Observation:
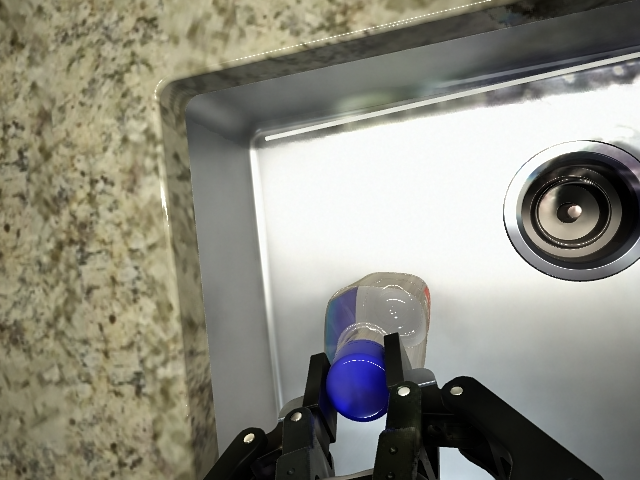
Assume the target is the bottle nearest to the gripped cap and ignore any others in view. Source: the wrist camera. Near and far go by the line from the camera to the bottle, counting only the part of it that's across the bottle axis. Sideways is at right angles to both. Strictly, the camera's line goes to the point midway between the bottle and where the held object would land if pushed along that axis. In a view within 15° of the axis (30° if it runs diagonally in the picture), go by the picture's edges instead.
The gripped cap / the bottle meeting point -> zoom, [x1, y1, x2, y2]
[310, 290, 450, 430]
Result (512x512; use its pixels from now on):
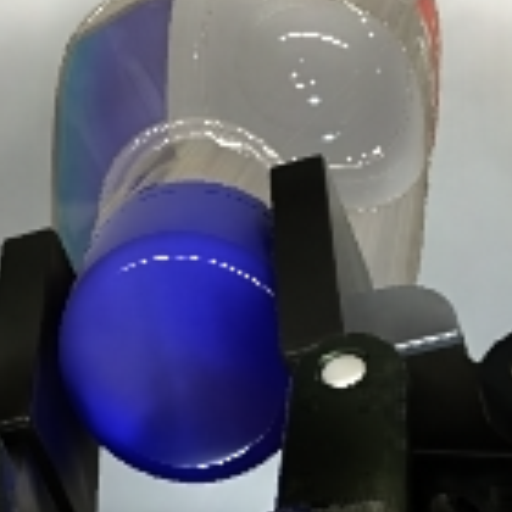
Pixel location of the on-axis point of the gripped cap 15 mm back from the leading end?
[188, 343]
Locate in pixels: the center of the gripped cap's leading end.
[198, 297]
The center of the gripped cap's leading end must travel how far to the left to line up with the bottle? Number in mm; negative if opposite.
5.0
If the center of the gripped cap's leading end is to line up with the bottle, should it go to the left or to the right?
Left
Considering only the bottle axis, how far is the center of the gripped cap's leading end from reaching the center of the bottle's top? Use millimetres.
16.2 mm
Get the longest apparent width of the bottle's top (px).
184 px
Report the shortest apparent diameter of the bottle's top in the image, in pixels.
170 px
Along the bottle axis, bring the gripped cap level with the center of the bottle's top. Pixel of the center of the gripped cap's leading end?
[218, 262]
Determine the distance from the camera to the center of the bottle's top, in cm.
23.7 cm
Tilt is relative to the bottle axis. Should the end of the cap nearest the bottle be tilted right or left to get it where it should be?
right
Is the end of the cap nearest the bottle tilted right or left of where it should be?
left
